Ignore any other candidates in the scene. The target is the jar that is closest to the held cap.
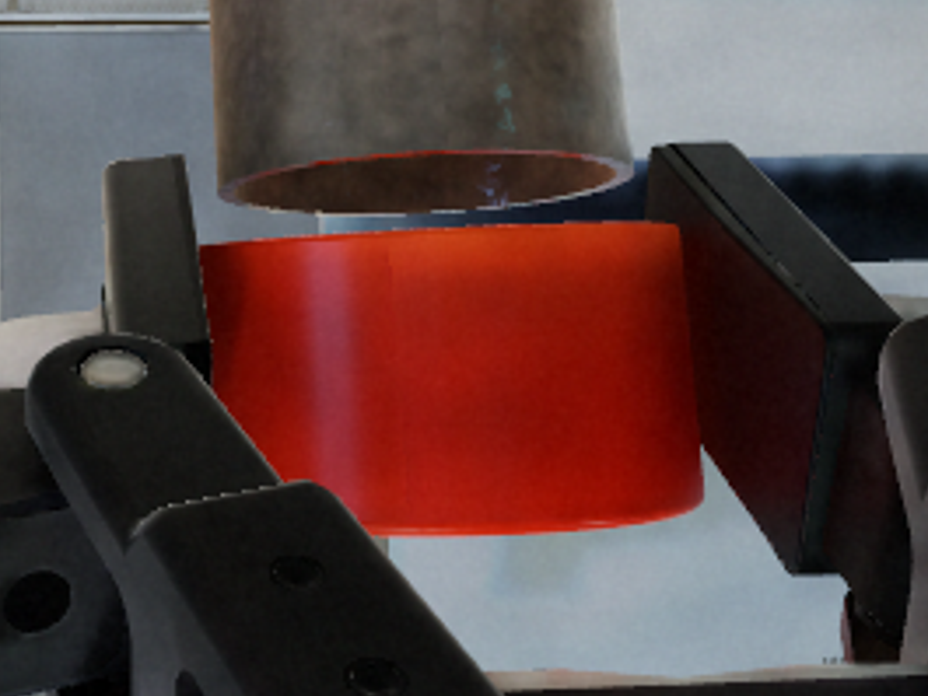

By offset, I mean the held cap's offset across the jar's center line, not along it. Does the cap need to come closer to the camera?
No.
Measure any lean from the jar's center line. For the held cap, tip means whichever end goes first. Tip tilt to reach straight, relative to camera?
5° away from the camera.
